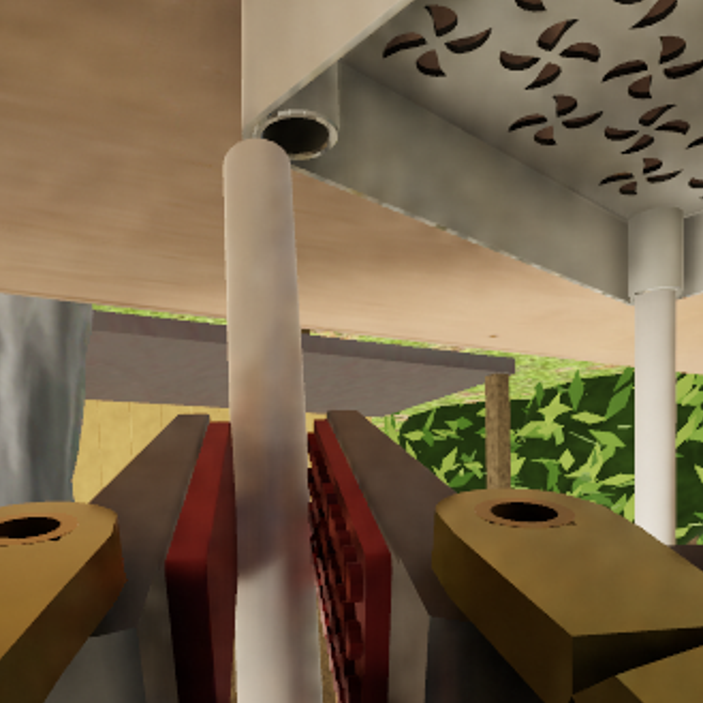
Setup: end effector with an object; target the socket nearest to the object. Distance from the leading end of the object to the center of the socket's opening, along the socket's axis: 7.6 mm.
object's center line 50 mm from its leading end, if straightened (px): (267, 445)
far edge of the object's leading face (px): (259, 194)
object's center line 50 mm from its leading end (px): (267, 410)
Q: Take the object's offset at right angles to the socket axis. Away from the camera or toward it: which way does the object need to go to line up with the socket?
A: away
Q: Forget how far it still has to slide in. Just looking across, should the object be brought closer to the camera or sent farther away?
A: farther away
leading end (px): (257, 166)
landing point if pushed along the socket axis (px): (255, 123)
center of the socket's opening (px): (296, 137)
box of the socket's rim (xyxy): [263, 118, 329, 155]
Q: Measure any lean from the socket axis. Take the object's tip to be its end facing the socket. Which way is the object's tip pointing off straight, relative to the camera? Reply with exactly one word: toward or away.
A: away
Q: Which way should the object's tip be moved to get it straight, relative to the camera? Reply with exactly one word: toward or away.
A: toward
